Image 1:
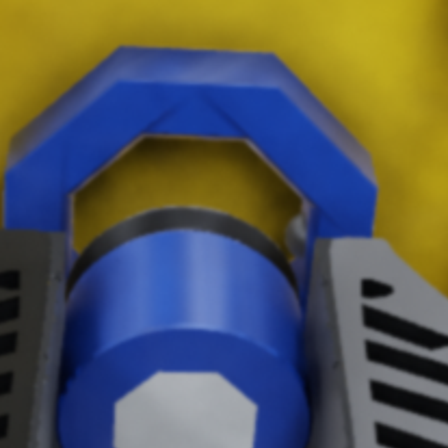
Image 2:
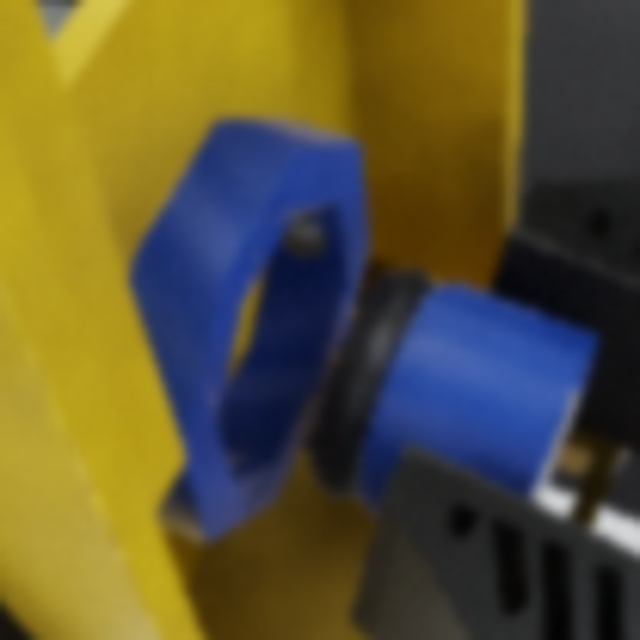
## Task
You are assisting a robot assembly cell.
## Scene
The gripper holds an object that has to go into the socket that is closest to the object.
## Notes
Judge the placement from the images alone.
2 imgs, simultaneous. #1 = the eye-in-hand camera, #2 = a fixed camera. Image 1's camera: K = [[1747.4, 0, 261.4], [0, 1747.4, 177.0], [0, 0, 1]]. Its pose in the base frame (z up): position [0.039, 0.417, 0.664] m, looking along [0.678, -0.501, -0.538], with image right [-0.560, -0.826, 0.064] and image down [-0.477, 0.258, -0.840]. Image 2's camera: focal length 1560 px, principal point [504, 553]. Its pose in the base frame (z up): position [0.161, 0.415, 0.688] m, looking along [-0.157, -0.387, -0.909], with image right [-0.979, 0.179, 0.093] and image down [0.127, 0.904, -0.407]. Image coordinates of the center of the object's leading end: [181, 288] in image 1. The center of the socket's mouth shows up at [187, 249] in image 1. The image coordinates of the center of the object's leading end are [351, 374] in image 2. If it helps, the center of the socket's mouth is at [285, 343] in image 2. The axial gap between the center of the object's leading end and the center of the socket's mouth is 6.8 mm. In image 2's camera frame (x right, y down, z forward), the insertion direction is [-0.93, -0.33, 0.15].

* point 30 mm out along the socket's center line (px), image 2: [598, 449]
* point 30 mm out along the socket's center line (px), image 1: [192, 431]
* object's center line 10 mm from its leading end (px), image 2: [455, 414]
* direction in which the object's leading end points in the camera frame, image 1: [-0.05, -0.55, 0.83]
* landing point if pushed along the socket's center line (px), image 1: [180, 252]
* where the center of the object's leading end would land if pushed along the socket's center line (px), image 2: [282, 351]

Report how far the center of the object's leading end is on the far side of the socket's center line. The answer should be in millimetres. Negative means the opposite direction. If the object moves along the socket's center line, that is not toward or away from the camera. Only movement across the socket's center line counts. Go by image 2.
0

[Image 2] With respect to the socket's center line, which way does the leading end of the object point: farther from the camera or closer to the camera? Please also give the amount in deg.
5 degrees closer
